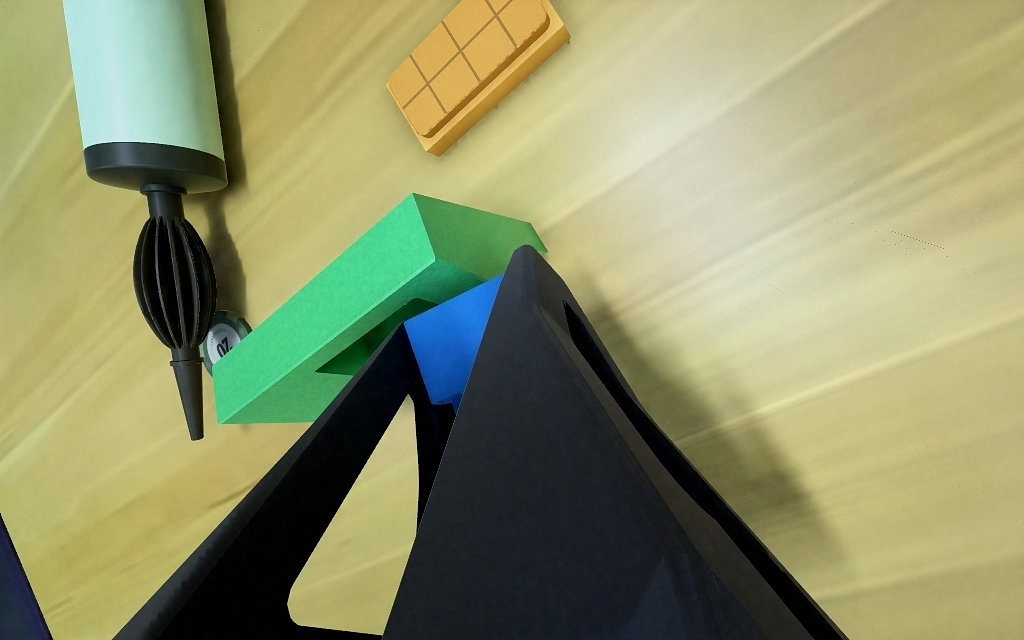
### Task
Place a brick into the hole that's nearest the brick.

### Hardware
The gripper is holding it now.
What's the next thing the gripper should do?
Swing the brick's tail end 8° nearer to the camera, pivoting on its leading end. Roll it 15° anticlockwise, as seen from its tail end. Move the brick 22.2 mm to the left and 14.5 mm further from the camera. Then guide it straight in.
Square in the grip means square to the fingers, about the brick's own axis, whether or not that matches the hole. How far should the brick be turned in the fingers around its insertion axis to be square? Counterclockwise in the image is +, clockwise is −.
15°
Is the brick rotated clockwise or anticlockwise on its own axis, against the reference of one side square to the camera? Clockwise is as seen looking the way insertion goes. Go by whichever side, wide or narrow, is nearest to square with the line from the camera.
anticlockwise
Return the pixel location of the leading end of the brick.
[477, 299]
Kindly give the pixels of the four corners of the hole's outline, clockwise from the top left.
[313, 372], [415, 297], [470, 314], [376, 377]
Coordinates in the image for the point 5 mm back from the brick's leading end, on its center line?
[485, 318]
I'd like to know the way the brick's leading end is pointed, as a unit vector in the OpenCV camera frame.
[-0.37, -0.89, 0.26]
